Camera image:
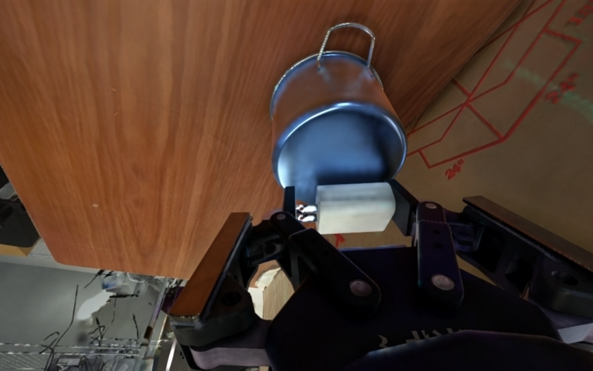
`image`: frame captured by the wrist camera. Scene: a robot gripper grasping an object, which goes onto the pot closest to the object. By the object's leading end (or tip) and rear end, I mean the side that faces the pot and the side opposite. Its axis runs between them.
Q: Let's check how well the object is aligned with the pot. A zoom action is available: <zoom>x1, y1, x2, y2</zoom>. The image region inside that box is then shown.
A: <zoom>210, 70, 440, 300</zoom>
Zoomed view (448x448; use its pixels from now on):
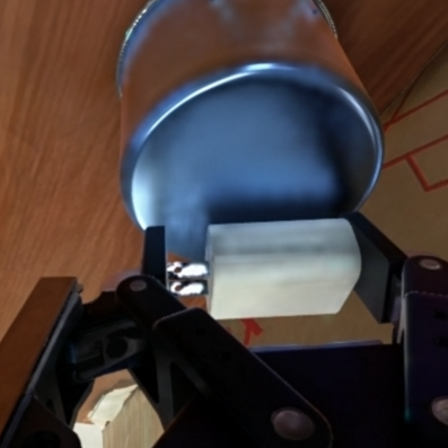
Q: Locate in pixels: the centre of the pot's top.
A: [253, 188]
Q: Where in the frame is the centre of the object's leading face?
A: [269, 243]
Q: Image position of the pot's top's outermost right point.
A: [387, 154]
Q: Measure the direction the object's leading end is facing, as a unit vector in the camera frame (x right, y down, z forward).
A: [-0.04, -0.80, 0.60]
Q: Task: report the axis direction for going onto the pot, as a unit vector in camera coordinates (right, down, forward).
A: [-0.04, -0.73, 0.68]
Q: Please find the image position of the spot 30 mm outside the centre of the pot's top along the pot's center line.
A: [270, 257]
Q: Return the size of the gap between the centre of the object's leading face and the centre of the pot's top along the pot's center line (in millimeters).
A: 3 mm
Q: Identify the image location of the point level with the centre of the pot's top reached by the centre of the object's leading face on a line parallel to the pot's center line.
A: [267, 237]
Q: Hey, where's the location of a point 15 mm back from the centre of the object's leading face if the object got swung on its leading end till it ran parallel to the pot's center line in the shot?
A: [277, 276]
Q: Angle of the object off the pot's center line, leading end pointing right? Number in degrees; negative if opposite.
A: +2
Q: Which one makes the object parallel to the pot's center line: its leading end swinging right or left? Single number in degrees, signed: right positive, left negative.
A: -2
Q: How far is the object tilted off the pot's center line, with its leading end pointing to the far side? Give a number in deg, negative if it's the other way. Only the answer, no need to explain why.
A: -6
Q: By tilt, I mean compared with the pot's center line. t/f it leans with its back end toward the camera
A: false
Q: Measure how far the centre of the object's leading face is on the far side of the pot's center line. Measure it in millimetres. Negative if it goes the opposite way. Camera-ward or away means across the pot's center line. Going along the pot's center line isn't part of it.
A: +27
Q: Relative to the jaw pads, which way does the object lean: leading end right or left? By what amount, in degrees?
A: 0 degrees
